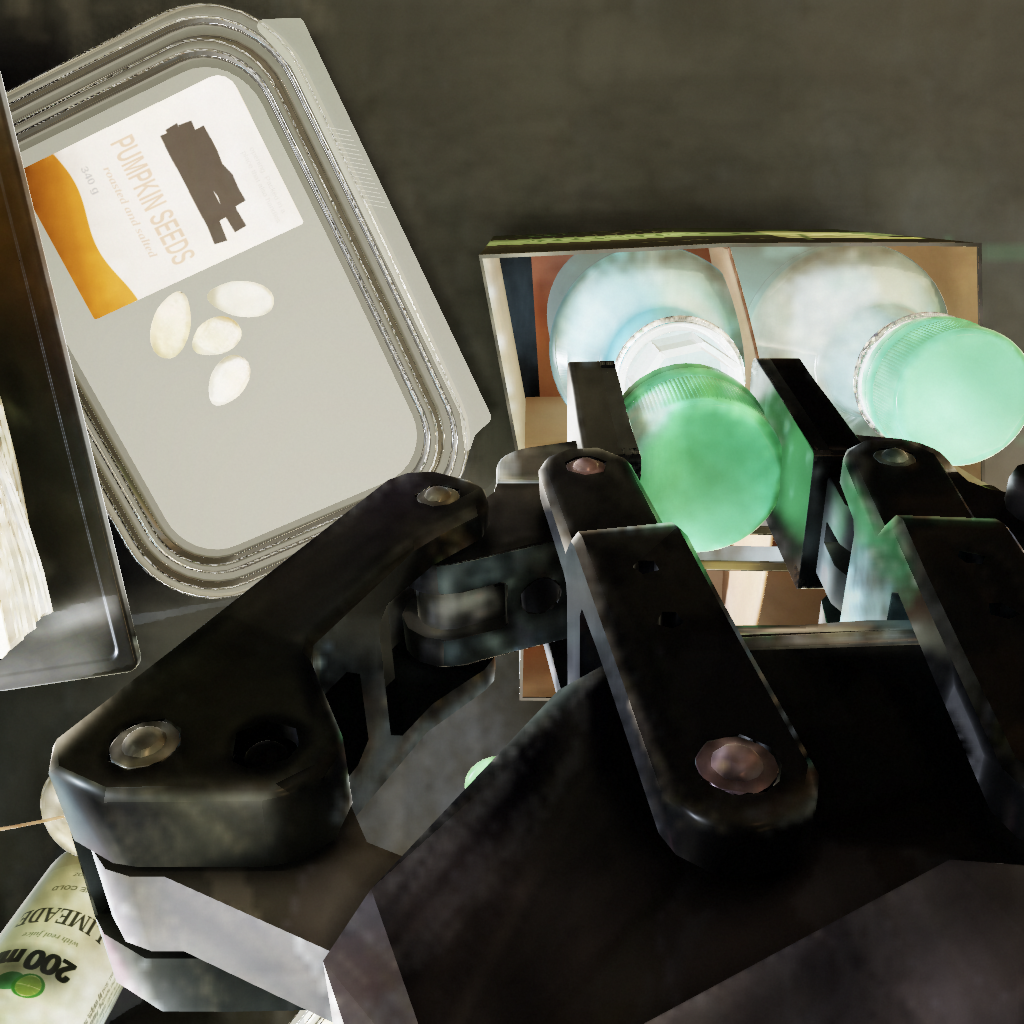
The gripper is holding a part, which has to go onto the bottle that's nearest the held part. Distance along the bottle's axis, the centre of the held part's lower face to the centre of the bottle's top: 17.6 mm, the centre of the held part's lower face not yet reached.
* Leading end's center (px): [681, 435]
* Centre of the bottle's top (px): [691, 399]
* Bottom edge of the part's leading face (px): [676, 504]
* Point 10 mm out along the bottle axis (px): [700, 410]
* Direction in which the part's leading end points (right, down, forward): [-0.01, -0.42, 0.91]
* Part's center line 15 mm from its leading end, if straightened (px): [695, 457]
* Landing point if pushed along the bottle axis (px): [668, 414]

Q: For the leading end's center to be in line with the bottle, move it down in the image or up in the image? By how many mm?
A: Up, 2.7 mm

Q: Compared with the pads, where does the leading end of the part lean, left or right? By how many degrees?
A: 0 degrees

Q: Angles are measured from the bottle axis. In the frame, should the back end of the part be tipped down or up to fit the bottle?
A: up

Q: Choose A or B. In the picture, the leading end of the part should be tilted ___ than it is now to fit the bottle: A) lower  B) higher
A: A

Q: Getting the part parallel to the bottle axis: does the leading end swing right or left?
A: Right

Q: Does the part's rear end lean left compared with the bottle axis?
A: No
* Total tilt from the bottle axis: 8 degrees
